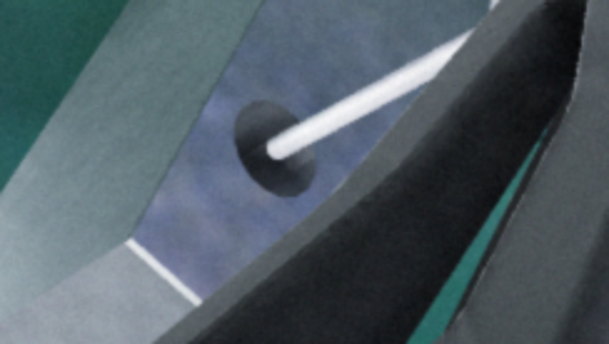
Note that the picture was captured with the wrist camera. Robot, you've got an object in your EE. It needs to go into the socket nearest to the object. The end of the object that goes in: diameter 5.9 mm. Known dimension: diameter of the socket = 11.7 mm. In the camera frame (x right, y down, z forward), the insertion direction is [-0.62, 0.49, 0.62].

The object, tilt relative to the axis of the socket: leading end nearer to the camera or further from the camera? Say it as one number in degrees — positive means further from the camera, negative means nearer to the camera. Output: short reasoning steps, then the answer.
Leading end at [273, 150]
20 mm back along its center line: [395, 83]
If it were straight, that would be at [400, 70]
The difference has a component of 10.9 px nearer to the camera
At about 6.39 px/mm, that's 10.9 / 6.39 = 1.7 mm
Its back end leans asin(1.7 / 20) = 5° that way, so its leading end points further from the camera
=> 5
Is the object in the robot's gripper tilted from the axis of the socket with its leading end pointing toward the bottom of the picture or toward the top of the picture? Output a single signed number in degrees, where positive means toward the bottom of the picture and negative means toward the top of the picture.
-2
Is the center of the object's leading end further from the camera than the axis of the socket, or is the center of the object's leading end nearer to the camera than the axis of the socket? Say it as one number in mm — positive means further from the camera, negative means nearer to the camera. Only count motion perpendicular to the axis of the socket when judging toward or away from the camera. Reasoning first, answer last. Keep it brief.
Leading end at [273, 150], socket at [275, 148]
Gap along the axis ≈ 8.5 mm
Pushed straight in, it lands at [224, 181]
Its miss has a component of 60.5 px nearer to the camera
Scale that way ≈ 6.35 px/mm
Offset = 60.5 / 6.35 = 9.5 mm
=> -9.5
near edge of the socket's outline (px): [244, 167]
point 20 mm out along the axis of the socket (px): [393, 73]
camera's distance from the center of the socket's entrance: 19.0 cm
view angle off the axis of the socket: 47°
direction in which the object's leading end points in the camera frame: [-0.59, 0.43, 0.69]
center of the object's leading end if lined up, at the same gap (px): [323, 117]
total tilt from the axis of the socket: 5°
